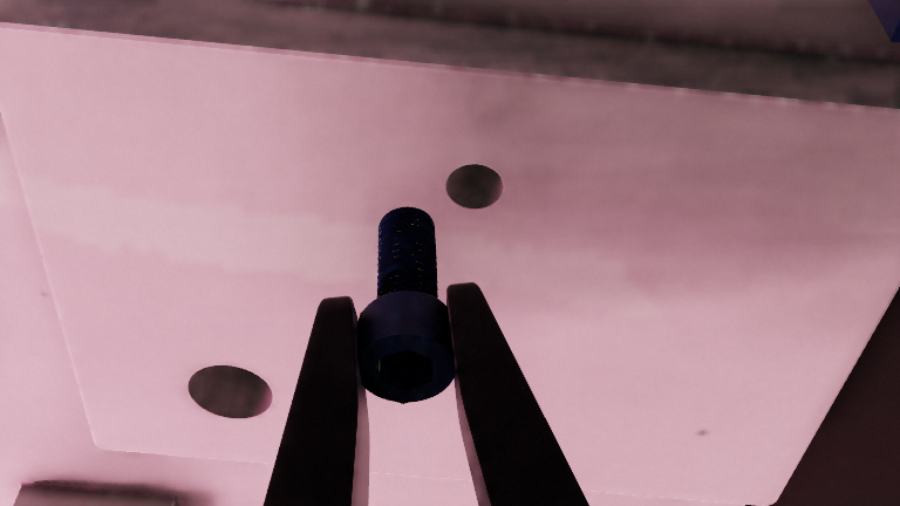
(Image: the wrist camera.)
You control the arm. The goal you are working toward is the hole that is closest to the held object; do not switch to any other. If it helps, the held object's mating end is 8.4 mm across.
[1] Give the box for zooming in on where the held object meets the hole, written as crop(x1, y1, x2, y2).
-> crop(200, 50, 590, 440)
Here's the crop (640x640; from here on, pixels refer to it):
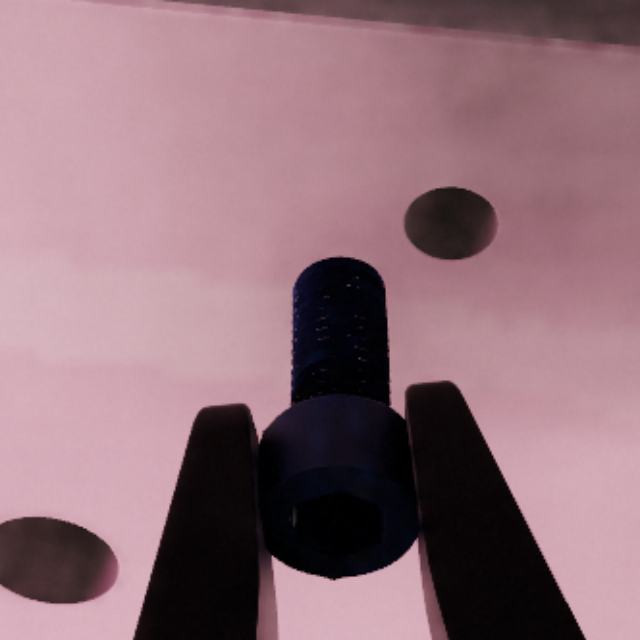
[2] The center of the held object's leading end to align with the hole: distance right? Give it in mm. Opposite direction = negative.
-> 10.0
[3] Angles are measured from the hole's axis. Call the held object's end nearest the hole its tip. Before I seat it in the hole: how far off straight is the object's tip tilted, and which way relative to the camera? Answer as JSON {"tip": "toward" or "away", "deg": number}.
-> {"tip": "away", "deg": 3}
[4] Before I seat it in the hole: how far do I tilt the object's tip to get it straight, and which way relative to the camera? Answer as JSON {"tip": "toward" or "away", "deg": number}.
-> {"tip": "toward", "deg": 3}
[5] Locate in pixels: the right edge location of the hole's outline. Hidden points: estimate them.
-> [497, 228]
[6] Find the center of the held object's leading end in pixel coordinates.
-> [339, 288]
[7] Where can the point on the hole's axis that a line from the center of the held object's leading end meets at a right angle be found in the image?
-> [447, 328]
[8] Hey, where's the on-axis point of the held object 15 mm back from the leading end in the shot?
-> [339, 402]
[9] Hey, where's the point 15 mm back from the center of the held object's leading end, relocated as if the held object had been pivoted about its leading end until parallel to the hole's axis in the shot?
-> [325, 409]
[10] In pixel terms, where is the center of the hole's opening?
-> [451, 224]
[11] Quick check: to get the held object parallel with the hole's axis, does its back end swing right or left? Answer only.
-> Left
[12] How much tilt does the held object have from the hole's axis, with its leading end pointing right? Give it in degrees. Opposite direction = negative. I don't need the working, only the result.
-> -4
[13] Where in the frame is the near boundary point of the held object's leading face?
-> [340, 251]
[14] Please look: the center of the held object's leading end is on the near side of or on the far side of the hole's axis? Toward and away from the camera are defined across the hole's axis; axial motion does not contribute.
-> Near side
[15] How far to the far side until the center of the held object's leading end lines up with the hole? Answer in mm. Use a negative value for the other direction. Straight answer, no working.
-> 3.9
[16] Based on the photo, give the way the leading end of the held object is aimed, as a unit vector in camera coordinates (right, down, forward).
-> [-0.04, -0.65, 0.76]
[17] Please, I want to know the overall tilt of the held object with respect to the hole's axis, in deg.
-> 5
